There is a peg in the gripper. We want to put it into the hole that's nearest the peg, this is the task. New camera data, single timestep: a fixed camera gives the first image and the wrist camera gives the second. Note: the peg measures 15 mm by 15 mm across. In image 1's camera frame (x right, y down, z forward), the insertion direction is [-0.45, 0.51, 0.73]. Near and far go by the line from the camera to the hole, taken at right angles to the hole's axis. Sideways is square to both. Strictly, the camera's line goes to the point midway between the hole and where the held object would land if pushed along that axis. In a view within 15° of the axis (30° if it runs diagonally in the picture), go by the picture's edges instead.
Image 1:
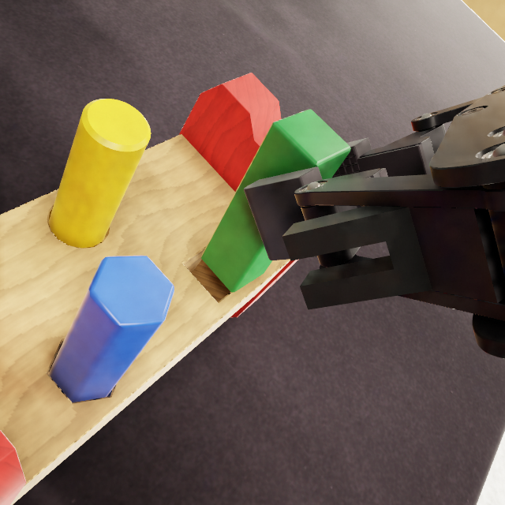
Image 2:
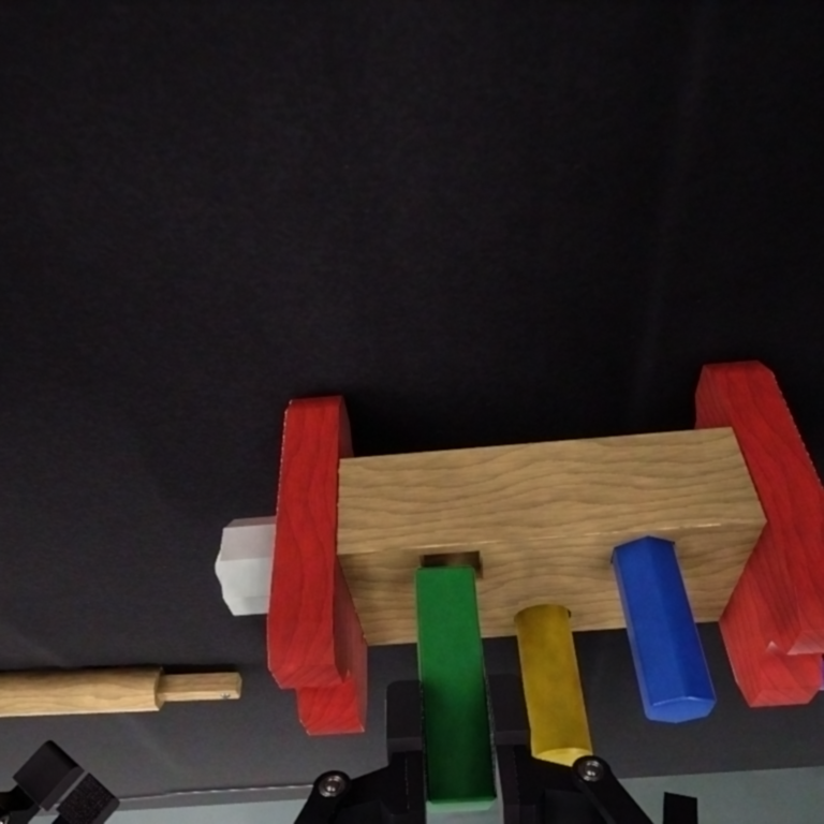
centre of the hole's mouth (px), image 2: (452,568)
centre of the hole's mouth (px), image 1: (217,270)
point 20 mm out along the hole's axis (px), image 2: (457,640)
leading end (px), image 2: (443,576)
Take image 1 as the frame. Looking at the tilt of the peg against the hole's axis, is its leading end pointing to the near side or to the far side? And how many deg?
near side, 1°
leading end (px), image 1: (231,266)
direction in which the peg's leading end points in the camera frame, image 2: [-0.05, -0.83, 0.55]
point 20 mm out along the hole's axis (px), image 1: (246,234)
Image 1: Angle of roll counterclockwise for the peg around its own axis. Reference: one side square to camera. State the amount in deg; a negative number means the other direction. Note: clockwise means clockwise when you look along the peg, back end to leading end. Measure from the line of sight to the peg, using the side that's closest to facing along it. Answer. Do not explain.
-21
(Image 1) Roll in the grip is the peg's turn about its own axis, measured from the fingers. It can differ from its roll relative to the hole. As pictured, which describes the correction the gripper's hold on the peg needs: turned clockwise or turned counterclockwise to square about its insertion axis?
It needs to be turned counterclockwise.
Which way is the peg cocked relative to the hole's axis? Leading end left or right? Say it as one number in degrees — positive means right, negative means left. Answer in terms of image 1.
6
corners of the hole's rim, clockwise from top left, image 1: (183,263), (216,240), (249,276), (218,302)
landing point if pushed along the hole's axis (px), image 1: (227,271)
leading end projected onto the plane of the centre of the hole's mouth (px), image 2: (442,564)
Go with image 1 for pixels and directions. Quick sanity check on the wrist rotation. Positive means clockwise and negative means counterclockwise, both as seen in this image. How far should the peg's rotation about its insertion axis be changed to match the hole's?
-5°
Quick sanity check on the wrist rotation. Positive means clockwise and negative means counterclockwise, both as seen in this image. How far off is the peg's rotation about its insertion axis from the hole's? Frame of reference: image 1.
5°
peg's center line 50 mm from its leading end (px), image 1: (306,146)
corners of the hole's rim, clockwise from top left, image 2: (420,555), (480,551), (482,579), (425,583)
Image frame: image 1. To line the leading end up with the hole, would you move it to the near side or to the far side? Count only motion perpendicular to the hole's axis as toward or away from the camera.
near side
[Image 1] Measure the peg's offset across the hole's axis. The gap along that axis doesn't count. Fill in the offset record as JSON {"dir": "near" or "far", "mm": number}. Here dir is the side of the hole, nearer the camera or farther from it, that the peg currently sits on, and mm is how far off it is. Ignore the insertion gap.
{"dir": "far", "mm": 2}
